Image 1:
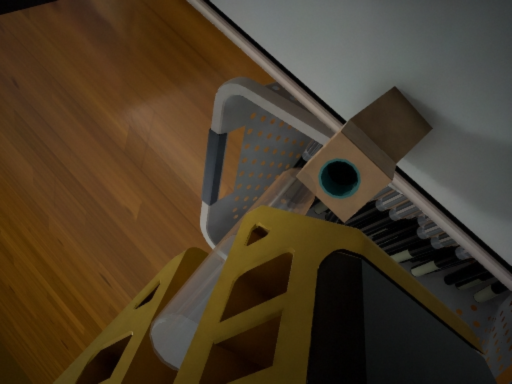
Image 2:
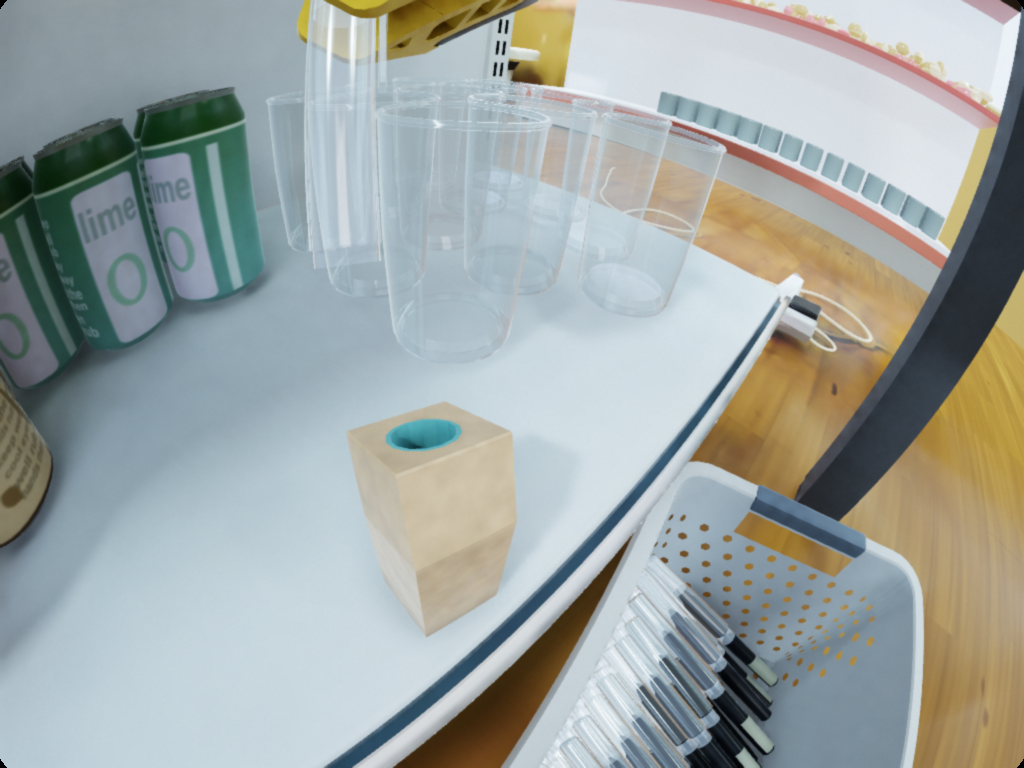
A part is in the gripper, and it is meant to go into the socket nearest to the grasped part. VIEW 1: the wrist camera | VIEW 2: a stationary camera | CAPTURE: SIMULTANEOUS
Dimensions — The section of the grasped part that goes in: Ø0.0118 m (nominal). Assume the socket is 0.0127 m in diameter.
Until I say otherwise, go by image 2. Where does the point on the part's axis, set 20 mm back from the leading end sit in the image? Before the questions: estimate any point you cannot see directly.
(340,144)
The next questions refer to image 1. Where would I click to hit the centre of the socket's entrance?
(339,178)
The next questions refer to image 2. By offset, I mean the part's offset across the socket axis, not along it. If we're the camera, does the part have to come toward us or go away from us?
away from us
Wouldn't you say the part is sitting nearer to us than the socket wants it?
Yes
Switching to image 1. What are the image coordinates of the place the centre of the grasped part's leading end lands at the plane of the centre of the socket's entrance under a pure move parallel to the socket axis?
(320,156)
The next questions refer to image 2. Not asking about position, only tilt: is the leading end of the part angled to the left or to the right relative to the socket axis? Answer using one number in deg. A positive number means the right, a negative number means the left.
0
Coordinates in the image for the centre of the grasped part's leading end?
(347,264)
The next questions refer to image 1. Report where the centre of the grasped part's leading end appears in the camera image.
(298,185)
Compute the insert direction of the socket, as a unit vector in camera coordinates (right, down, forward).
[0.32, -0.33, 0.89]
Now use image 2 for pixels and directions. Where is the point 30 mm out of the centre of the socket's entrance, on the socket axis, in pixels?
(406,269)
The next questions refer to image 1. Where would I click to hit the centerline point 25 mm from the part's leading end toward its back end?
(272,219)
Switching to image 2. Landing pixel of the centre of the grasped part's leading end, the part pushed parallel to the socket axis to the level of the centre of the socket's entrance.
(372,447)
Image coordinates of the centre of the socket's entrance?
(423,433)
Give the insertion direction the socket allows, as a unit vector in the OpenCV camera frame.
[0.05, 0.95, 0.31]
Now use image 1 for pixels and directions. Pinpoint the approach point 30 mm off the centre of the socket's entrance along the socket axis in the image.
(321,210)
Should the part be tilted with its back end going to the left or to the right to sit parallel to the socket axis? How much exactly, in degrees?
0°
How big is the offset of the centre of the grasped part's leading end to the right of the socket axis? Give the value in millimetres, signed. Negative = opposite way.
-6.7
